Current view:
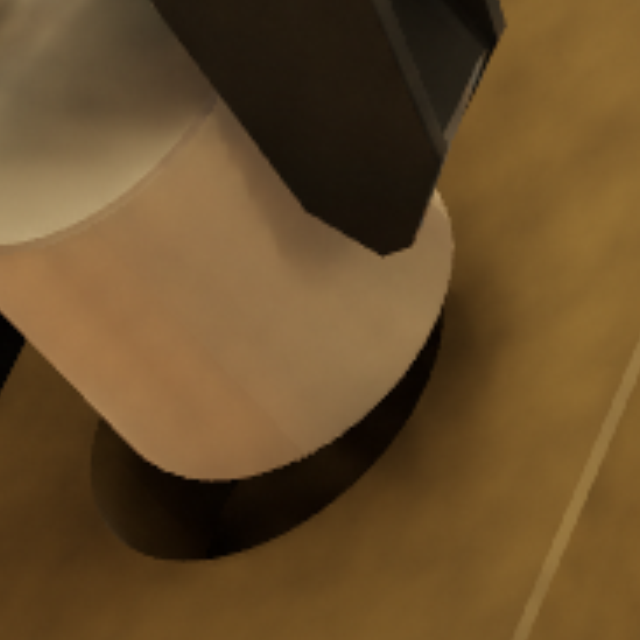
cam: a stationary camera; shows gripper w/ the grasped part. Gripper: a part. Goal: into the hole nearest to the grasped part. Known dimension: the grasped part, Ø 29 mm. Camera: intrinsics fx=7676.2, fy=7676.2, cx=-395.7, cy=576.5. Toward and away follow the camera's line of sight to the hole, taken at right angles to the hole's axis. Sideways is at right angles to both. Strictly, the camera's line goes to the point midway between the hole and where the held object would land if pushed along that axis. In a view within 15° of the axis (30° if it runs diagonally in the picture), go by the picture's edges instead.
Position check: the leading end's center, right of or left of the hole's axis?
right
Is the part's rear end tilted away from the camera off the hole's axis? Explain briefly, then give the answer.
If it were straight, the part would be seen about 53° from end-on
It's seen about 51° from end-on
Its rear end leans 53 - 51 = 2° towards the camera, so its leading end points away from the camera
Answer: no
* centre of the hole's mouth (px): [264, 390]
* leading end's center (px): [288, 322]
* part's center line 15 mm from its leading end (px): [178, 204]
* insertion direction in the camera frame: [0.59, 0.57, 0.57]
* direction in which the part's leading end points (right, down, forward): [0.58, 0.55, 0.60]
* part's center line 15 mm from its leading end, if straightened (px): [176, 199]
